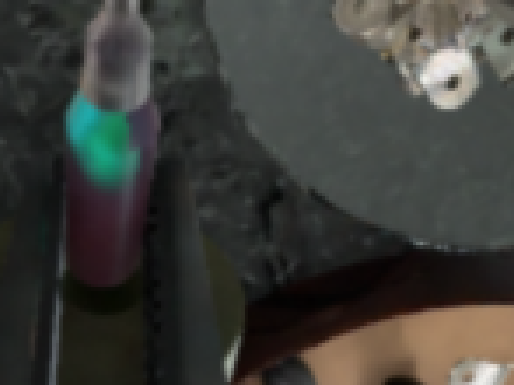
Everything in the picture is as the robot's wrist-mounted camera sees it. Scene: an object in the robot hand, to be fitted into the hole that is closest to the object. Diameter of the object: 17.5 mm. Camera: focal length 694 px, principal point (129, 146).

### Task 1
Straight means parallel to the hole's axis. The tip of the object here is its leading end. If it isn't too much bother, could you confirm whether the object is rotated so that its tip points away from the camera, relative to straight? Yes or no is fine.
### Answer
Yes

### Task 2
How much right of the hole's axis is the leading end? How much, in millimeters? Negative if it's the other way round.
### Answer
-0.7

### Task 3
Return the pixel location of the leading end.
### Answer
(102, 257)

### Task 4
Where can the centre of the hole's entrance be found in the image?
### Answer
(102, 283)

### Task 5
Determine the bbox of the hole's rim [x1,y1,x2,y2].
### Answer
[60, 254, 144, 314]

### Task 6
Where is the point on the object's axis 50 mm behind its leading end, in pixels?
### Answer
(114, 93)

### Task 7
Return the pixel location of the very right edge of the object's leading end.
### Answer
(139, 260)

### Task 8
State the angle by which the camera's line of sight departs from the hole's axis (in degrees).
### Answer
46°

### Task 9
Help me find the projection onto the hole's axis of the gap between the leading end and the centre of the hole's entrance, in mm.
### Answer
6.2 mm

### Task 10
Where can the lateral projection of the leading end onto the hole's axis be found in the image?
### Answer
(104, 263)

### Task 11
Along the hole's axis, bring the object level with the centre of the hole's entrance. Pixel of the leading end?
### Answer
(100, 277)
